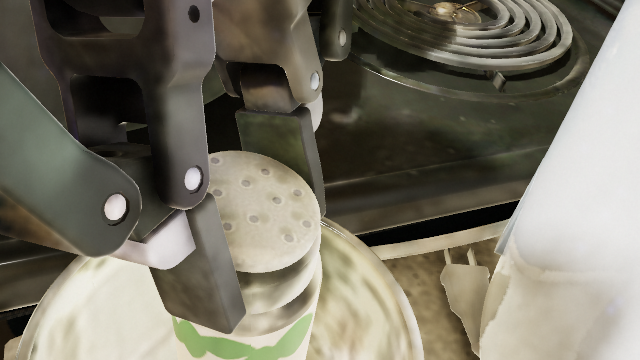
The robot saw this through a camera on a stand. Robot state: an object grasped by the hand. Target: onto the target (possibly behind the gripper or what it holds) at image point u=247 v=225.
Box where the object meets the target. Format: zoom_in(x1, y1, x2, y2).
zoom_in(80, 80, 360, 360)
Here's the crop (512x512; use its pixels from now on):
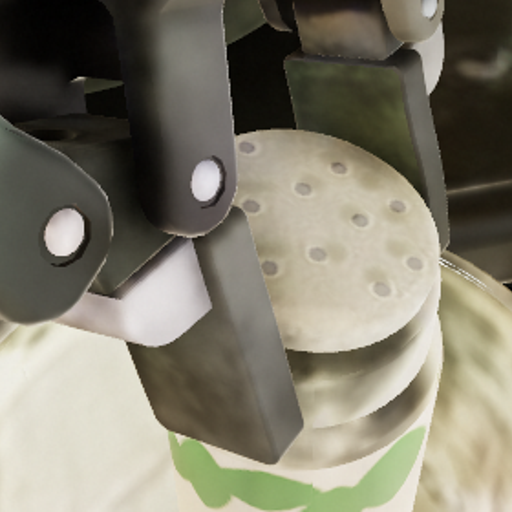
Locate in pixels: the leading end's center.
(304,243)
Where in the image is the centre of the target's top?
(306,266)
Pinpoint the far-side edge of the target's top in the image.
(308,172)
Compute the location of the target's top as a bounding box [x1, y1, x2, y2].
[166, 173, 440, 380]
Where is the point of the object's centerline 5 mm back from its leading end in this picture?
(312,220)
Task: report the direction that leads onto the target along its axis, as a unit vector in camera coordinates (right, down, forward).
[-0.11, 0.72, 0.68]
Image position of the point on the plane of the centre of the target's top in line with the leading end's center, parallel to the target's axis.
(304,264)
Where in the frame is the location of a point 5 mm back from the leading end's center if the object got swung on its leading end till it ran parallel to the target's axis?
(304,219)
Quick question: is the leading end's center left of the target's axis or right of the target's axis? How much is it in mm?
Left, 0.3 mm
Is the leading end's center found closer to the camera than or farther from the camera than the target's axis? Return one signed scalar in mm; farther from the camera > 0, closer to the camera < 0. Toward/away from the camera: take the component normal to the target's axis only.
0.3
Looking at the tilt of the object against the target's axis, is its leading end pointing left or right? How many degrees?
Left, 12°
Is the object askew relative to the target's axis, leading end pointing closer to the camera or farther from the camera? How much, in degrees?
Farther, 1°
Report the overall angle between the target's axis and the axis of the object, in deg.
12°
